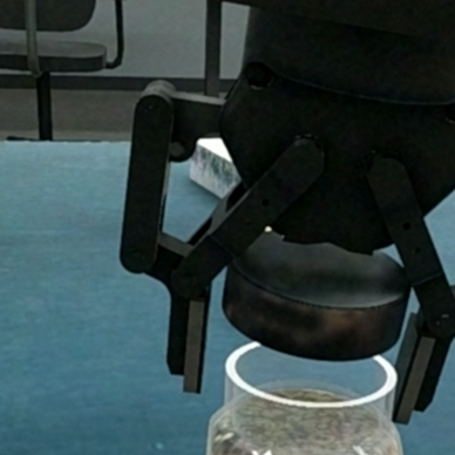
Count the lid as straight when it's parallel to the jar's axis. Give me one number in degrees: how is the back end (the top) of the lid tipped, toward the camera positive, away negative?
+6°
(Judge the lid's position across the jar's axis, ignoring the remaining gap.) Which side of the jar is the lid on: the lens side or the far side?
the far side
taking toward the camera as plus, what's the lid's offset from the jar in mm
-14 mm
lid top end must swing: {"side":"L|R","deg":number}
{"side":"L","deg":6}
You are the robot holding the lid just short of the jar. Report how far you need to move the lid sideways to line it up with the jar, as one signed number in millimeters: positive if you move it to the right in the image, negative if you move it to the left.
+1 mm
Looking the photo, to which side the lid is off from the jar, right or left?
Left
